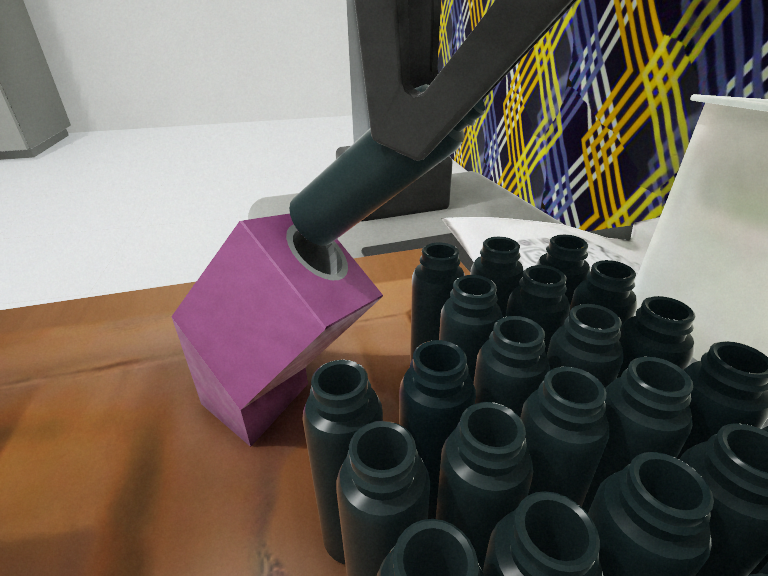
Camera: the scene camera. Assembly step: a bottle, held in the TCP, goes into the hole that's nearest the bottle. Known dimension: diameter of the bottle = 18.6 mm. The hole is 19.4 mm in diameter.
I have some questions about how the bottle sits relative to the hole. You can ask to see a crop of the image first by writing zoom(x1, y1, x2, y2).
zoom(210, 110, 470, 370)
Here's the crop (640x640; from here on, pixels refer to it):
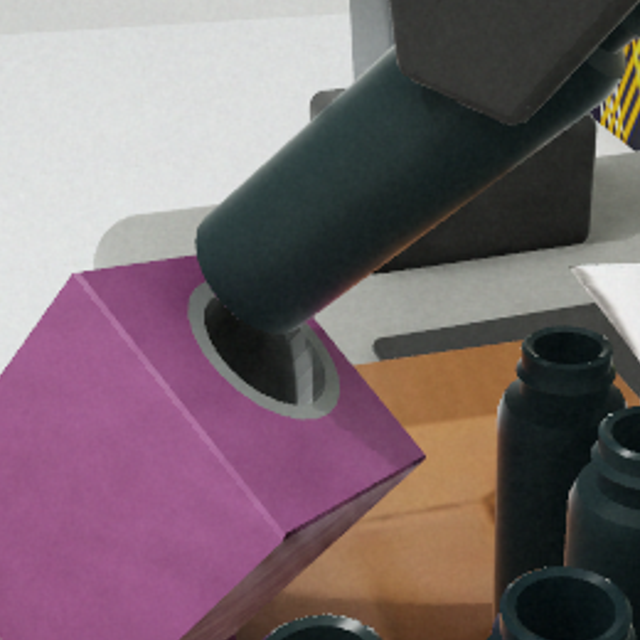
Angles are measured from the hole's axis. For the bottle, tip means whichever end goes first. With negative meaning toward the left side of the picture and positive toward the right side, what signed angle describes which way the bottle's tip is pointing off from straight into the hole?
-9°
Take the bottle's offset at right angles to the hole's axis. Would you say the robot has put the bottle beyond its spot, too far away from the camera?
Yes
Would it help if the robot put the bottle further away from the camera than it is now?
No
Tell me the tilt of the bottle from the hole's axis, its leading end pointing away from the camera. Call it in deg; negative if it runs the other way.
+9
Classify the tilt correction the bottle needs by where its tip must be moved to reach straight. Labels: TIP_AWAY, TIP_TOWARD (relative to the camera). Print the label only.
TIP_TOWARD
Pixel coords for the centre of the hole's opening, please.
(267, 347)
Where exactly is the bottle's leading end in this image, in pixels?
(251, 274)
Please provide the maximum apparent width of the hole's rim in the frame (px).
147 px
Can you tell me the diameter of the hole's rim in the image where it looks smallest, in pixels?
77 px
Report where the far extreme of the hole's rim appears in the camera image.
(289, 318)
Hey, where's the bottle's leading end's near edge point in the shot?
(218, 306)
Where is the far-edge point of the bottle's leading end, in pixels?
(280, 244)
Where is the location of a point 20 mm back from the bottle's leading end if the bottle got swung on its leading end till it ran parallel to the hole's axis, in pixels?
(340, 166)
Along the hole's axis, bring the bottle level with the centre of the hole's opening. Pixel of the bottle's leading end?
(230, 298)
